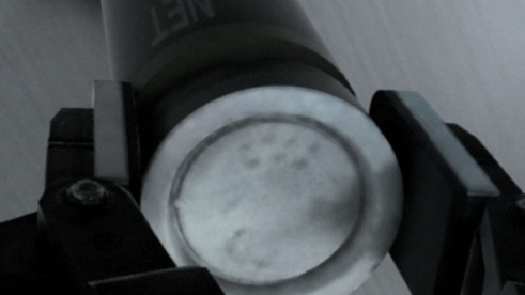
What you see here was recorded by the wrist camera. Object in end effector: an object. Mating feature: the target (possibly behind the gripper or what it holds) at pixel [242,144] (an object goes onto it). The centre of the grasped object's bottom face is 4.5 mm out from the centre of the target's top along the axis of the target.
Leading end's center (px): (254, 171)
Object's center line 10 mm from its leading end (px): (266, 201)
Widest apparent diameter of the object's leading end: 248 px
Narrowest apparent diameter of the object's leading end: 217 px
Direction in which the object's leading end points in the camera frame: [-0.01, -0.34, 0.94]
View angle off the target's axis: 33°
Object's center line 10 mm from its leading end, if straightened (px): (266, 206)
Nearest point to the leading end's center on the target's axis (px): (246, 159)
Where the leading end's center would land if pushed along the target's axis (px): (249, 156)

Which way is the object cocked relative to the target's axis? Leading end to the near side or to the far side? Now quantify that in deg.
5° to the far side

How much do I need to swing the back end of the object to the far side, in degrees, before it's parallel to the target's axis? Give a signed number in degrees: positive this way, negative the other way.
+5

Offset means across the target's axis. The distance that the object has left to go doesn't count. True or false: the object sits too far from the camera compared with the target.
True

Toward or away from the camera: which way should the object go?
Toward the camera
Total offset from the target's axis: 0.003 m
